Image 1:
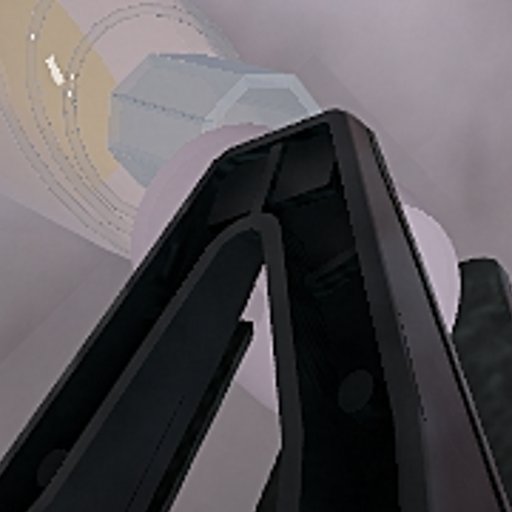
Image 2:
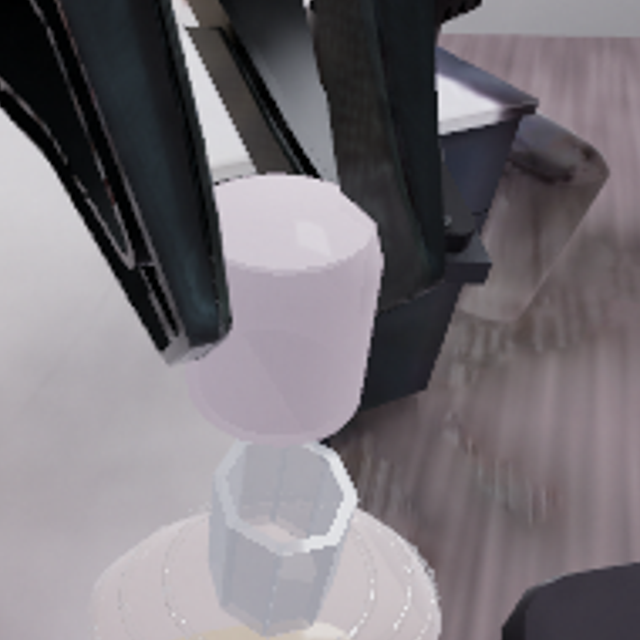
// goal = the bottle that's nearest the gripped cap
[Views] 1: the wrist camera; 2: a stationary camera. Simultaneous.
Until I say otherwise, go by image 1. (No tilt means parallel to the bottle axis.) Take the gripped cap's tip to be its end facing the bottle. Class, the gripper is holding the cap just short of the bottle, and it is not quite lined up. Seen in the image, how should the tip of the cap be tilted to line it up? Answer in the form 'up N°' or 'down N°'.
down 5°

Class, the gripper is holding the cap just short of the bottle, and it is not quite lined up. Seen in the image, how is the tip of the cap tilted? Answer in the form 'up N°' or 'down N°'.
up 5°

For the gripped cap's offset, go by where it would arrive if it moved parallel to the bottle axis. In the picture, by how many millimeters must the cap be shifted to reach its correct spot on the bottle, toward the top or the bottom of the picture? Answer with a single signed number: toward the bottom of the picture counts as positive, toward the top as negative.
-8.7 mm

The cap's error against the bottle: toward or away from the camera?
Toward

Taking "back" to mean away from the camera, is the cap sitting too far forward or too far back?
too far forward

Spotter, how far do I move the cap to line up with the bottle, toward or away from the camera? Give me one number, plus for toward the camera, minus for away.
-5.5 mm
